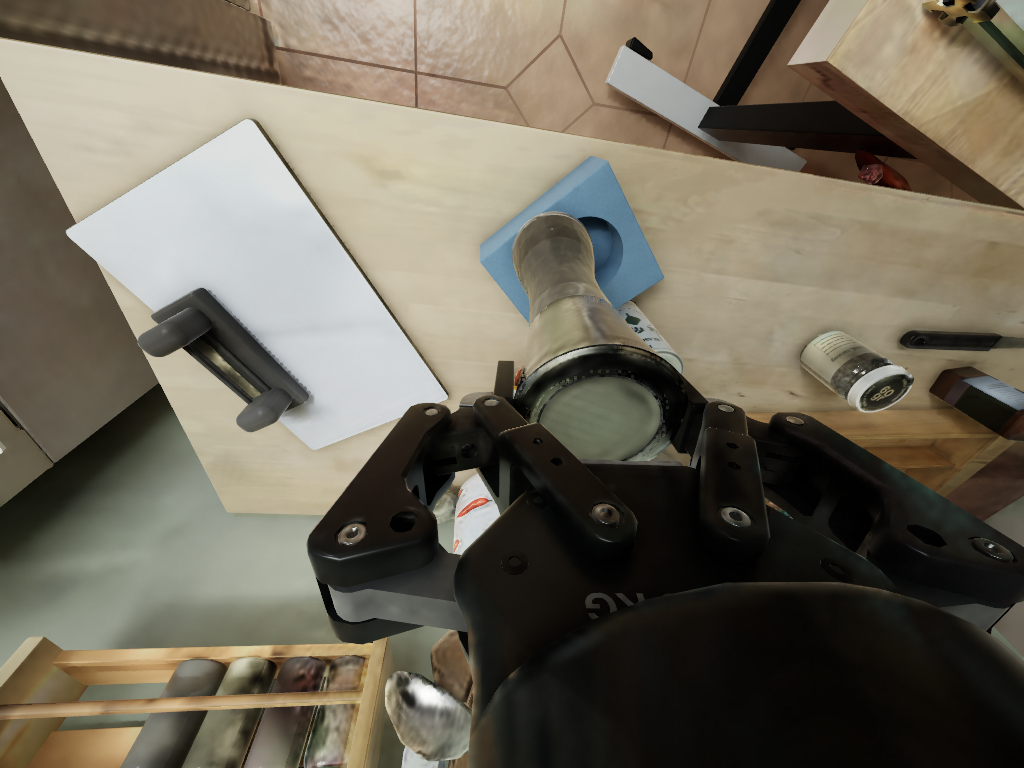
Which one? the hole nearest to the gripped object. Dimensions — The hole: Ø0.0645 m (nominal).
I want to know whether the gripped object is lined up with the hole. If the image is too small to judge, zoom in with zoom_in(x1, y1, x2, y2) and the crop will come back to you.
zoom_in(370, 80, 740, 450)
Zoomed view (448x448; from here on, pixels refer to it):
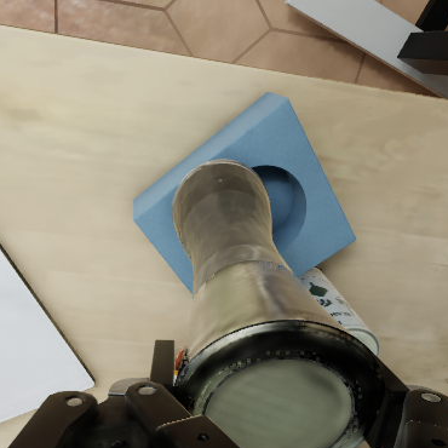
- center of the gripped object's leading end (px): x=220, y=212
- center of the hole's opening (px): x=260, y=215
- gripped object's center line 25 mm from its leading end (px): x=223, y=225
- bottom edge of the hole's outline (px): x=255, y=260
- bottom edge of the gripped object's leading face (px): x=217, y=258
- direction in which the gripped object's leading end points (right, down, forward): [0.01, -0.60, 0.80]
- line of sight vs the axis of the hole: 22°
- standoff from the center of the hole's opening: 16 mm
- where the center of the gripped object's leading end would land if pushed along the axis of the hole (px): x=216, y=205
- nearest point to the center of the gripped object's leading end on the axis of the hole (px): x=265, y=222
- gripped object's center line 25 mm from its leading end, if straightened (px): x=226, y=224
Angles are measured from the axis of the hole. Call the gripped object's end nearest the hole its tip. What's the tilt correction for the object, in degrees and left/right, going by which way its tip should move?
4° left
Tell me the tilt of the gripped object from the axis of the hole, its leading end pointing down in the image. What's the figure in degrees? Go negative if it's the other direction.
-1
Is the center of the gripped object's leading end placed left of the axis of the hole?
yes
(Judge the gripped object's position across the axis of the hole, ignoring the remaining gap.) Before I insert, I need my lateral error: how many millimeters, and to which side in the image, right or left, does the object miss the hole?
31 mm, left
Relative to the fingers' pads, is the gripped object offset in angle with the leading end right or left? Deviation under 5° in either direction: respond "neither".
neither
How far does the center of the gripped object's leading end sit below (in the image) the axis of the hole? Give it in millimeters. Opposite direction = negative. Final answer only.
-8
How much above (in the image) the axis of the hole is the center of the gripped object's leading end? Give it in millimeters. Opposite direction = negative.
+8
